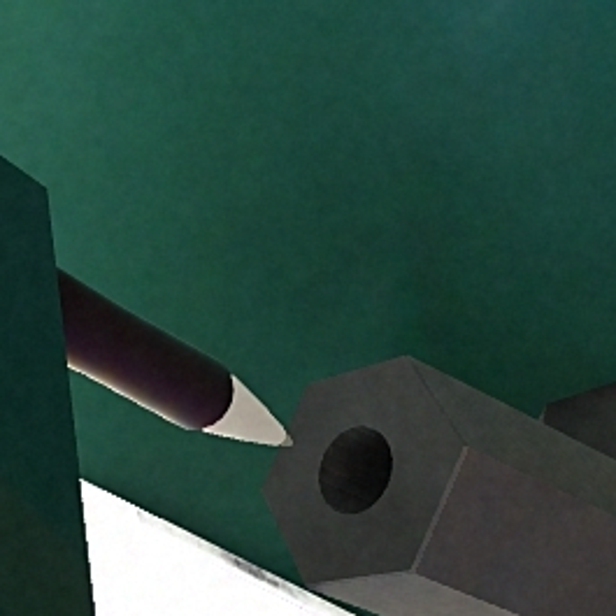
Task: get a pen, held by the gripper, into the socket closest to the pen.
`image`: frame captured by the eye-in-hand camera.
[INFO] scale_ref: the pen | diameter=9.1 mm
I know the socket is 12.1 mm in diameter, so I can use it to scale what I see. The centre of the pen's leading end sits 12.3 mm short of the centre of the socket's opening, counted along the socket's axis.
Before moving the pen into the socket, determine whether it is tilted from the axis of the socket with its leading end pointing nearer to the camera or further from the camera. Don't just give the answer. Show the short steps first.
If it were straight, the pen would be seen about 46° from end-on
It's seen about 34° from end-on
Its back end leans 46 - 34 = 12° nearer to the camera, so its leading end points further from the camera
Answer: Further
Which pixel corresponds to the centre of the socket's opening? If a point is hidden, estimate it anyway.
(354, 469)
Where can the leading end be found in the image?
(290, 443)
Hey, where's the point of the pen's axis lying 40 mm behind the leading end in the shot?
(103, 340)
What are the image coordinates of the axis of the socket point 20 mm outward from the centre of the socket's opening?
(247, 422)
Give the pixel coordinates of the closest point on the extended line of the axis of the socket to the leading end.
(290, 441)
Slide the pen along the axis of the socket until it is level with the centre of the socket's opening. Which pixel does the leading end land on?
(354, 471)
